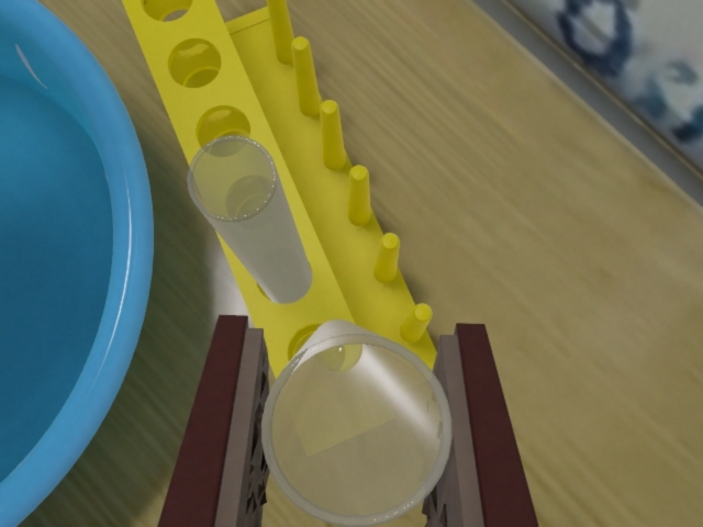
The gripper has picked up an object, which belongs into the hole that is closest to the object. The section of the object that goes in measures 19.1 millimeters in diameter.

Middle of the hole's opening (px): [316, 352]
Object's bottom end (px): [337, 345]
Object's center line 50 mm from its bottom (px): [339, 352]
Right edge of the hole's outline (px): [345, 352]
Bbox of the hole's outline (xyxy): [287, 323, 345, 381]
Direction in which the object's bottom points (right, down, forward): [-0.03, 0.07, 1.00]
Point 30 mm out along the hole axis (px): [311, 345]
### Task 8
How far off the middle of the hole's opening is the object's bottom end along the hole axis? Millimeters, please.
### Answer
Hard to tell from nearly end-on: probably 0 to 25 mm. A look from the side would settle it.
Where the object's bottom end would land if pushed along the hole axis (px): [338, 346]
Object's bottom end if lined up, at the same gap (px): [315, 351]
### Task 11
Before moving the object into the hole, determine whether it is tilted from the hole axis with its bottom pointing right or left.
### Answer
Left
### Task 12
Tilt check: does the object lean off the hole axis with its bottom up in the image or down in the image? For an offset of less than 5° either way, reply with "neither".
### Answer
Up
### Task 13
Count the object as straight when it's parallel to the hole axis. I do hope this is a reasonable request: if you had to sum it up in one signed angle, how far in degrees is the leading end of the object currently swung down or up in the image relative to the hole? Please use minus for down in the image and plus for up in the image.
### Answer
+8°
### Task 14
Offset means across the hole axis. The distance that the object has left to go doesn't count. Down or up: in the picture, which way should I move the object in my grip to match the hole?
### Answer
down
